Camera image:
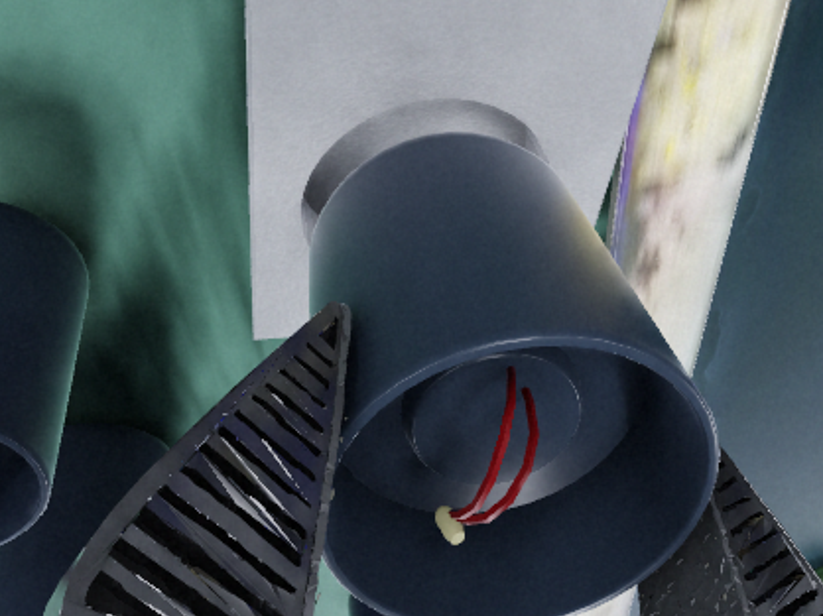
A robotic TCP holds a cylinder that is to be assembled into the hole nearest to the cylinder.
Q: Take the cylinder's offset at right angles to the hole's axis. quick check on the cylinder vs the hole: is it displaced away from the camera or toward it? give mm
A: toward the camera, 6.5 mm
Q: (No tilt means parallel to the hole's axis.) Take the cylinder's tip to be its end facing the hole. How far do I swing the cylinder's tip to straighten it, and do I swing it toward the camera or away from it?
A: 12.1°, toward the camera
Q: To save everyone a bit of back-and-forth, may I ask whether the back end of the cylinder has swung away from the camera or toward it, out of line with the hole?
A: Toward
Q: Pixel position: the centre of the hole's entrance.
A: [428, 205]
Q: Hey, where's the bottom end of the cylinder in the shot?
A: [445, 251]
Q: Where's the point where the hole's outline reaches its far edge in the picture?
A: [454, 286]
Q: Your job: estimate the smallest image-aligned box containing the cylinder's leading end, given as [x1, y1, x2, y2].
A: [310, 129, 575, 356]
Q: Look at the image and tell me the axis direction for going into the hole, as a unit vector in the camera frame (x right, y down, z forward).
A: [-0.18, -0.59, 0.79]
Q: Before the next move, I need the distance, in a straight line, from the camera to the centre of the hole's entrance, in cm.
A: 20.2 cm
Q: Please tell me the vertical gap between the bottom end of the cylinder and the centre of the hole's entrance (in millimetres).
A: 23.3
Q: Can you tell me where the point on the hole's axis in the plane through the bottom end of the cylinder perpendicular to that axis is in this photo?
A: [448, 269]
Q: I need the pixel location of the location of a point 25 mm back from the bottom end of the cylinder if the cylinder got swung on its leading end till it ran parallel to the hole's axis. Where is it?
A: [472, 336]
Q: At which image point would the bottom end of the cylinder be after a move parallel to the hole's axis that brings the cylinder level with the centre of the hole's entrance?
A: [425, 187]
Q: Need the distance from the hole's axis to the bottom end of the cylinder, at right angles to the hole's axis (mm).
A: 6.5
